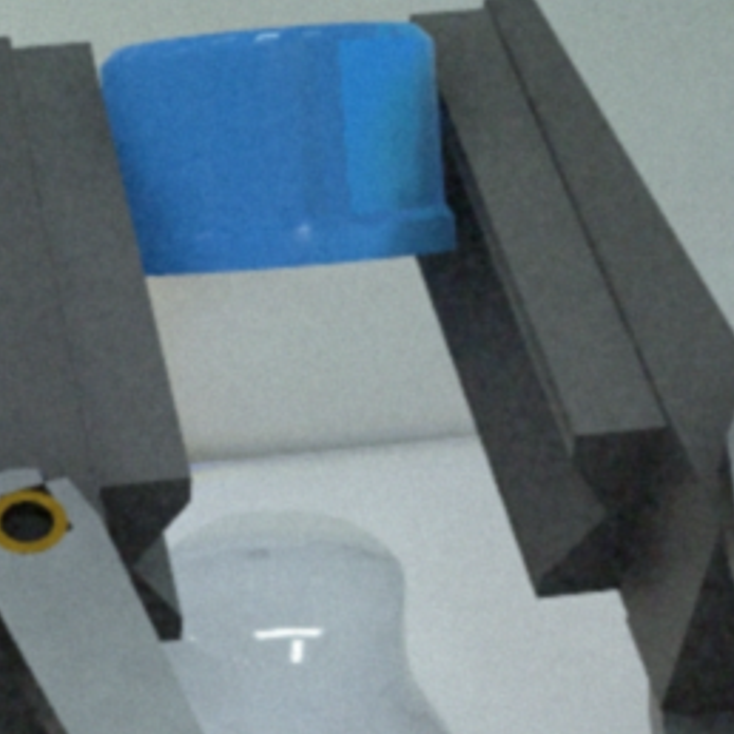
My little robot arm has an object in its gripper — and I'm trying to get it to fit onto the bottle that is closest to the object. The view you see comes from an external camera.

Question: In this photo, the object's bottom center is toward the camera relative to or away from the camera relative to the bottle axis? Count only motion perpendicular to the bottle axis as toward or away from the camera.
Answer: Toward

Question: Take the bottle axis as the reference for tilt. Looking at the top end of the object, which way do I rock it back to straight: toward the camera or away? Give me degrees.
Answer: Toward the camera, 27°

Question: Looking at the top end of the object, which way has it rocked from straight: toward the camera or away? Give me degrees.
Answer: Away from the camera, 27°

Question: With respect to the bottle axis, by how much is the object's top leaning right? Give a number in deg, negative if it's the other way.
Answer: -4

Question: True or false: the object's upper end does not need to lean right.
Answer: false
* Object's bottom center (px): (280, 261)
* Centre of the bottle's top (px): (279, 582)
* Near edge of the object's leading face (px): (274, 270)
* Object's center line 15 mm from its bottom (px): (268, 101)
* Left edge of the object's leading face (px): (107, 275)
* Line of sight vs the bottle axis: 53 degrees
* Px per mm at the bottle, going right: 9.7
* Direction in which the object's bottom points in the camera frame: [0.08, 0.99, 0.08]
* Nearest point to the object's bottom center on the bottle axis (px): (276, 253)
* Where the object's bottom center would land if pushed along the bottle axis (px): (283, 591)
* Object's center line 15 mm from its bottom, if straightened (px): (279, 116)
